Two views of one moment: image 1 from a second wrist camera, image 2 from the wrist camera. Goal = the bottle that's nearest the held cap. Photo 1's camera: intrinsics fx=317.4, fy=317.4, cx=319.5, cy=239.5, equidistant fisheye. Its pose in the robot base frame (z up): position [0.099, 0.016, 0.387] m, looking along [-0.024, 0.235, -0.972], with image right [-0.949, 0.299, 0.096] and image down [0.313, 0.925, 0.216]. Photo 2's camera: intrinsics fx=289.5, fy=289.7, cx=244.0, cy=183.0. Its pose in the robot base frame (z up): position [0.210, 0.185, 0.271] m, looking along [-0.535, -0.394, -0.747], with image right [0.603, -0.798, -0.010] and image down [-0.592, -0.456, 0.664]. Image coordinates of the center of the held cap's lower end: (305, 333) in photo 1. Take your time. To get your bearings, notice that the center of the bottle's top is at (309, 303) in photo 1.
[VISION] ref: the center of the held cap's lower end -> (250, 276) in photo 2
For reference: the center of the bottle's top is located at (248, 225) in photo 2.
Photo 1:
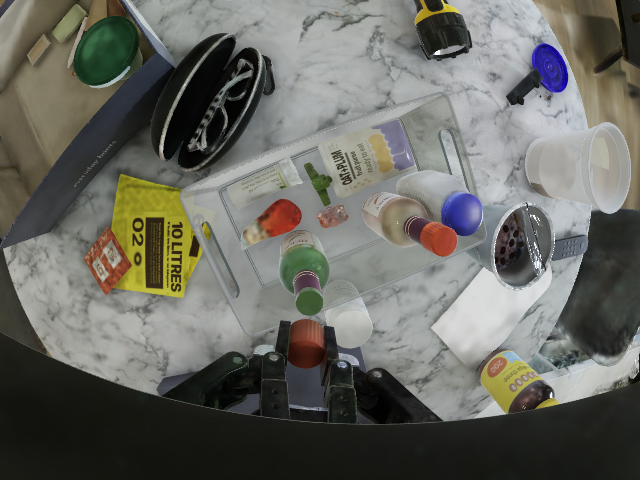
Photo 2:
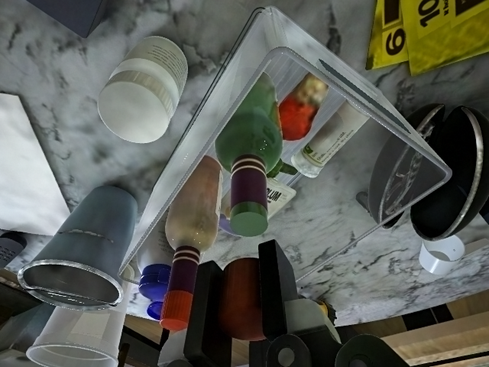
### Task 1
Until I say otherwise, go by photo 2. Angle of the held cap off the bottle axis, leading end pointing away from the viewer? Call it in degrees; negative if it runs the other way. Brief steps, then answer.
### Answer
If it were straight, the held cap would be seen about 59° from end-on
It's seen about 51° from end-on
Its tail end leans 59 - 51 = 8° toward the viewer, so its leading end points away from the viewer
Answer: 8
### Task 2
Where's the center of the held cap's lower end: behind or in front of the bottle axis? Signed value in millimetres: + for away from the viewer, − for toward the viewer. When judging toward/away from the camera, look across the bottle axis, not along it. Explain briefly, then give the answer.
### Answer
Photo 2: leading end at (250, 276), bottle at (248, 225)
Photo 1: leading end at (305, 333), bottle at (309, 303)
Let g be the gap along the axis, d the offset away from photo 2's camera, and s the offset to the right in photo 2
s ≈ 0.5 mm
In photo 2 it looks 21.5 mm out along the axis: 0.76 g + 0.65 d = 21.5
In photo 1 it looks 19.3 mm out along the axis: 0.41 g - 0.67 d - 0.62 s = 19.3
Solving: g = 35.0 mm, d = -7.8 mm
Answer: -7.8
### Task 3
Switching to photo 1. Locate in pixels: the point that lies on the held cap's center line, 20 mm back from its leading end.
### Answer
(305, 353)
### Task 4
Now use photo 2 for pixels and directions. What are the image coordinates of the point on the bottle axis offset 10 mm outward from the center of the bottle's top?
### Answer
(248, 240)
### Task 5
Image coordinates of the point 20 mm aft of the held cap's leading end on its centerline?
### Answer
(249, 320)
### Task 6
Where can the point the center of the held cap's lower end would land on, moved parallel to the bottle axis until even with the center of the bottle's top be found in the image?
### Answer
(249, 215)
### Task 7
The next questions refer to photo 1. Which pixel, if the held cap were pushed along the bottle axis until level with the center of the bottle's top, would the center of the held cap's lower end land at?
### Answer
(303, 311)
